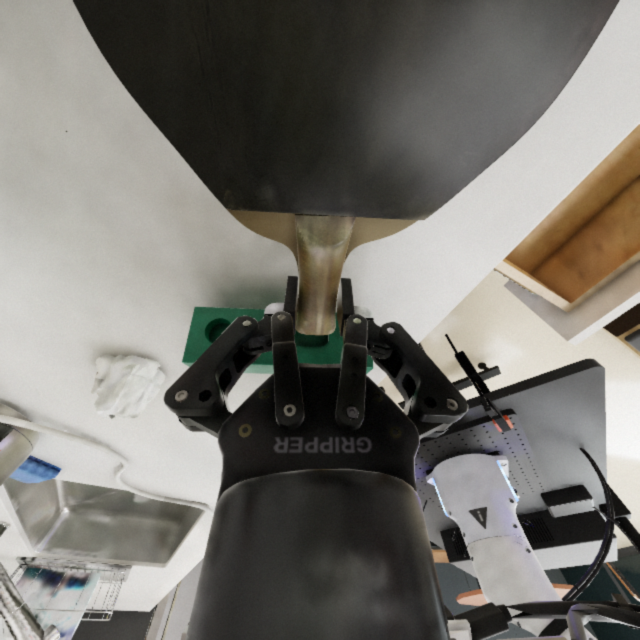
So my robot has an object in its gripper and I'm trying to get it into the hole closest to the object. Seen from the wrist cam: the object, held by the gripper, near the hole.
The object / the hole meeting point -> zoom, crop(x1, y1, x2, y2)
crop(190, 160, 390, 360)
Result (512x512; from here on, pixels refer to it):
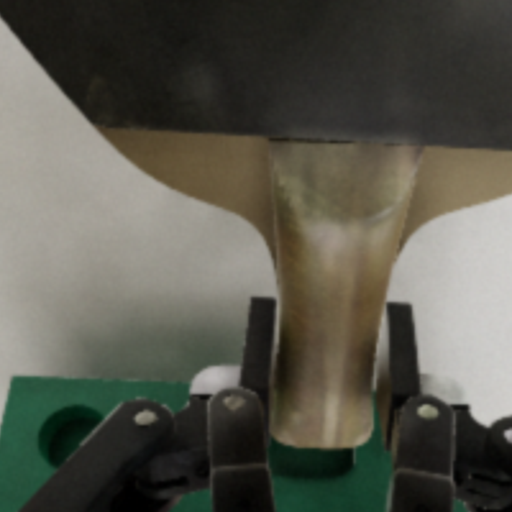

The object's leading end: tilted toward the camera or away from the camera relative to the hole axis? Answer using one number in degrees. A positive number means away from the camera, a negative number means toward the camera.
-12

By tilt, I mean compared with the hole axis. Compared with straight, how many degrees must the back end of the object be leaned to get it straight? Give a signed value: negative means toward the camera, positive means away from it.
-12°

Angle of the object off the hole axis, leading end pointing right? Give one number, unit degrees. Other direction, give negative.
0

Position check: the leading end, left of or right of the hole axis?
right

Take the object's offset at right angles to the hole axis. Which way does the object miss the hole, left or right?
right

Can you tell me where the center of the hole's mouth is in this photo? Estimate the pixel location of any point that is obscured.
(306, 445)

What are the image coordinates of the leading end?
(318, 421)

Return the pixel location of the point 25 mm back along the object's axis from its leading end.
(324, 372)

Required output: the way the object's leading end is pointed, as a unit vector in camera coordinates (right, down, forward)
[-0.08, 0.58, 0.81]

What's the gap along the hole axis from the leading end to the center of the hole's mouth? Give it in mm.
21 mm

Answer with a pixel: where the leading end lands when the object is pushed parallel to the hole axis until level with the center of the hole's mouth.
(315, 444)
